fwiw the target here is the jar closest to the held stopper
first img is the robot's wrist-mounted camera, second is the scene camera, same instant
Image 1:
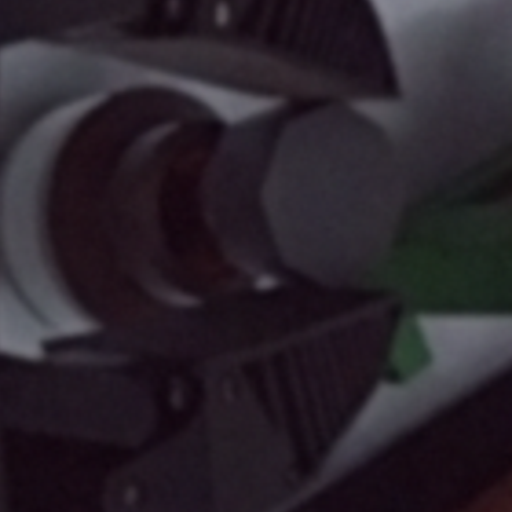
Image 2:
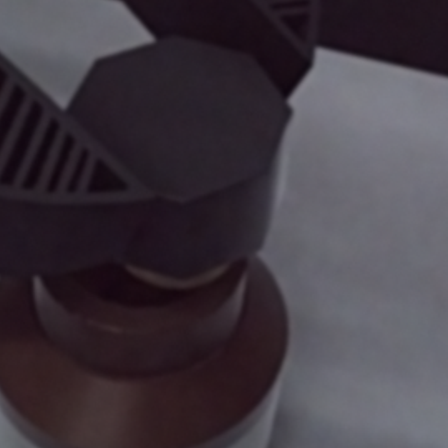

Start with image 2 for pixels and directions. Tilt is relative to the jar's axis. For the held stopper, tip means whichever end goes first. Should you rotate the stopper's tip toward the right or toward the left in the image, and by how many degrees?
Toward the left, 3°

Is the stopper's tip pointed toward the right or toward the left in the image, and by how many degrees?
Toward the right, 3°

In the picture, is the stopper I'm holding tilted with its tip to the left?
No

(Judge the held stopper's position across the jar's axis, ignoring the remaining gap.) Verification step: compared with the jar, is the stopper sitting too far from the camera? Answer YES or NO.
NO

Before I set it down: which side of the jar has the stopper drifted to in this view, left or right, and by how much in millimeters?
Right, 5.6 millimeters

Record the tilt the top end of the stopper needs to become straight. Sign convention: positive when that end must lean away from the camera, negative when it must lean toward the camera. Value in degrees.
3°

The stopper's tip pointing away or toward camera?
away

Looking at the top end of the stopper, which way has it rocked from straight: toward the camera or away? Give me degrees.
Toward the camera, 3°
